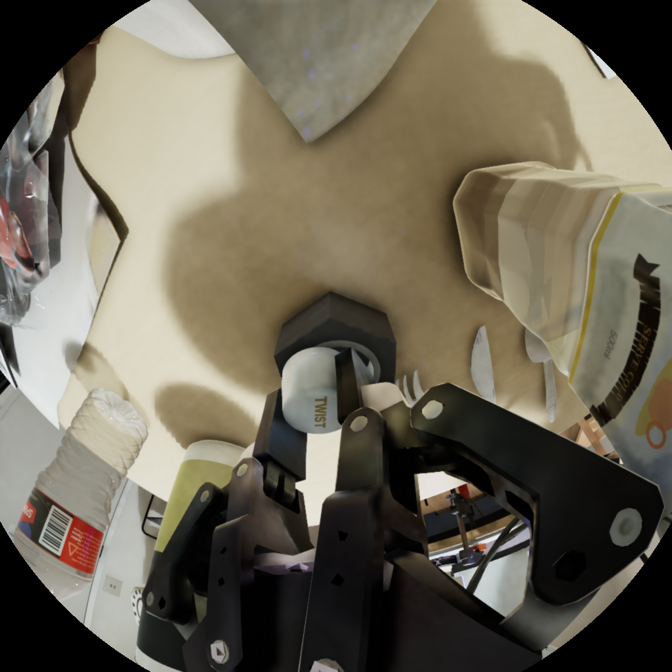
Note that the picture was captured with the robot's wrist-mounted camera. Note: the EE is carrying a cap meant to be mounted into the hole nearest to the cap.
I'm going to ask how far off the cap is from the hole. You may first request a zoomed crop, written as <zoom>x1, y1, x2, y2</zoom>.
<zoom>200, 270, 420, 490</zoom>
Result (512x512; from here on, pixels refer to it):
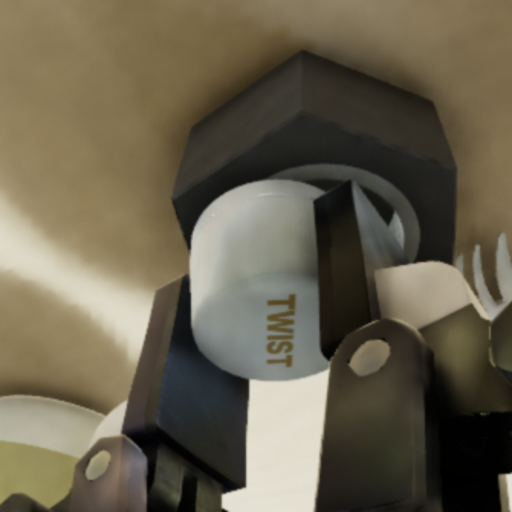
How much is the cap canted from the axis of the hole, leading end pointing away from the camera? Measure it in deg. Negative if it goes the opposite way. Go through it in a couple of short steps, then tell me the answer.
Leading end at [273, 247]
20 mm back along its center line: [279, 327]
If it were straight, that would be at [268, 326]
The difference has a component of 0.7 px further from the camera
At about 3.85 px/mm, that's 0.7 / 3.85 = 0.2 mm
Its back end leans asin(0.2 / 20) = 1° that way, so its leading end points nearer to the camera
Answer: -1
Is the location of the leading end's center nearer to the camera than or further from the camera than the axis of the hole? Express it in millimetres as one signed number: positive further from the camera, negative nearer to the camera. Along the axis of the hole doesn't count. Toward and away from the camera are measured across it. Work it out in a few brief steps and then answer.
Leading end at [273, 247], hole at [321, 248]
Gap along the axis ≈ 2.0 mm
Pushed straight in, it lands at [273, 240]
Its miss has a component of 7.3 px nearer to the camera
Scale that way ≈ 3.83 px/mm
Offset = 7.3 / 3.83 = 1.9 mm
Answer: -1.9
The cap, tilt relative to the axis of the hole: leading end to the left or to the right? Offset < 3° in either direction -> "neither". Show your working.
Leading end at [273, 247]
20 mm back along its center line: [279, 327]
If it were straight, that would be at [268, 326]
The difference has a component of 10.4 px to the right
At about 6.01 px/mm, that's 10.4 / 6.01 = 1.7 mm
Its back end leans asin(1.7 / 20) = 5° that way, so its leading end points to the left
Answer: Left
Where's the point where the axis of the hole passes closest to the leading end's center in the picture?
[321, 255]
